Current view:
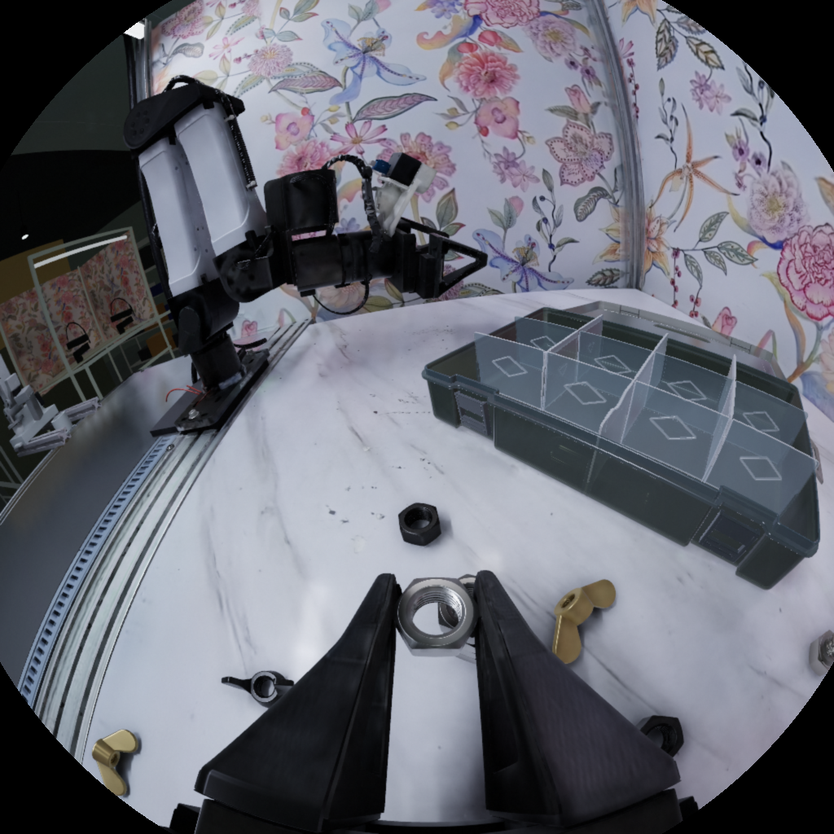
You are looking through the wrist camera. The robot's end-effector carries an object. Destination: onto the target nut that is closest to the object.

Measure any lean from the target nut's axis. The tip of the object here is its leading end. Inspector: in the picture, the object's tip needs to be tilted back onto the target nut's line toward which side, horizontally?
Right
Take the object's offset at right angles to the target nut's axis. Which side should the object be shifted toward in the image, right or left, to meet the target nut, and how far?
Right, 12.5 mm
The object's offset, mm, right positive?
-12.5 mm
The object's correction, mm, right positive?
12.5 mm
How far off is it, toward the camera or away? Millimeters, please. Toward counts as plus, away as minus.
+10.0 mm
